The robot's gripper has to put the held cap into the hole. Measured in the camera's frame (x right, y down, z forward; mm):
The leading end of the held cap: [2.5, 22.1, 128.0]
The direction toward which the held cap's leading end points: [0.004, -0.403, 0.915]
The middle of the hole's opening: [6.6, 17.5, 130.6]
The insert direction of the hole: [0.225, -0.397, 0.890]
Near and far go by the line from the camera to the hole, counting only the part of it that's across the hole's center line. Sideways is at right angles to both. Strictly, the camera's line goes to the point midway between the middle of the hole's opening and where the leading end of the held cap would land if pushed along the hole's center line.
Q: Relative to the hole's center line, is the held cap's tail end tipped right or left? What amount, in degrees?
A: Right, 12°
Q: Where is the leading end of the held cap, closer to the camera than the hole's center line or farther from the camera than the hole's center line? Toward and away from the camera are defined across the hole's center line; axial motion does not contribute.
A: Farther
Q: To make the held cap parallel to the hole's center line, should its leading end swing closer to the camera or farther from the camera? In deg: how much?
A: Closer, 4°
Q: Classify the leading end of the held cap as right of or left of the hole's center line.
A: Left
